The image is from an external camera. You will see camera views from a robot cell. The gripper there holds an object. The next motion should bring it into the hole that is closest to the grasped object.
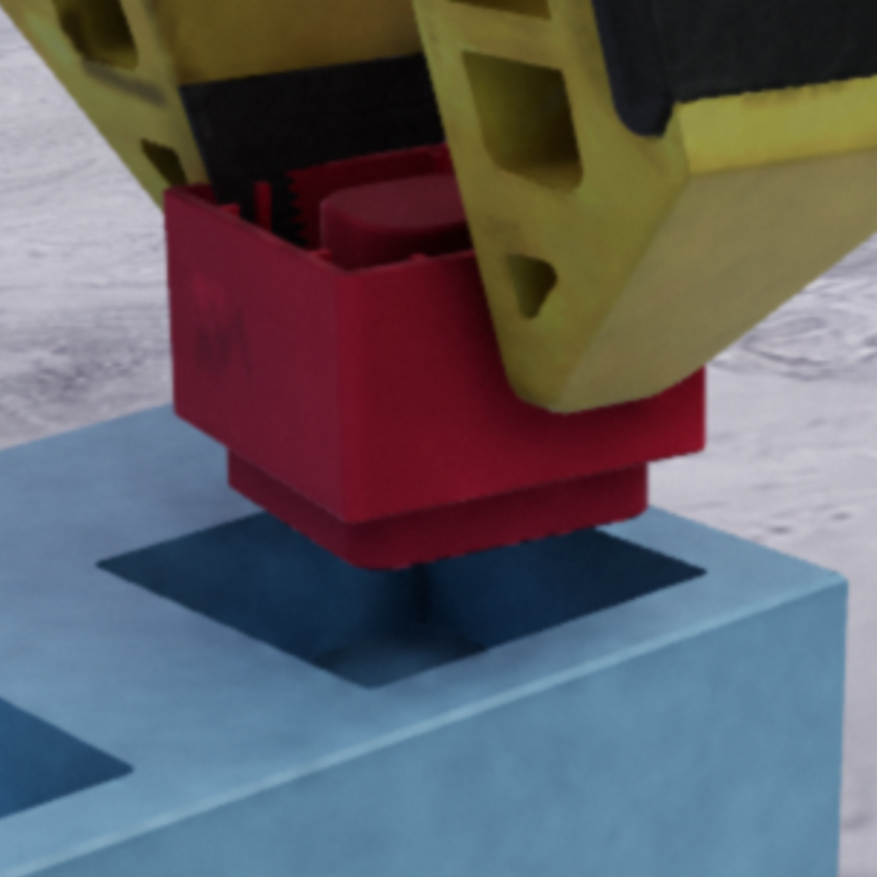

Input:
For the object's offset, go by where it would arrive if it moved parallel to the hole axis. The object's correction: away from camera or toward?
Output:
Toward the camera.
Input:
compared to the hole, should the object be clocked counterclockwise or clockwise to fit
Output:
counterclockwise
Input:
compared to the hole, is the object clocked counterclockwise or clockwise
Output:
clockwise
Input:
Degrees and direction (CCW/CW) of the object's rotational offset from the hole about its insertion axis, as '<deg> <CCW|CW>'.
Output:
12 CW
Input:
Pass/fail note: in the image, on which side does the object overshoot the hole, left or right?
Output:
Right
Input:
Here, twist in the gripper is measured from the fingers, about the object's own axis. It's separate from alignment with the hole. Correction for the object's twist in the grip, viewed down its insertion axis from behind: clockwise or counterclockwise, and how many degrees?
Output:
Counterclockwise 11°
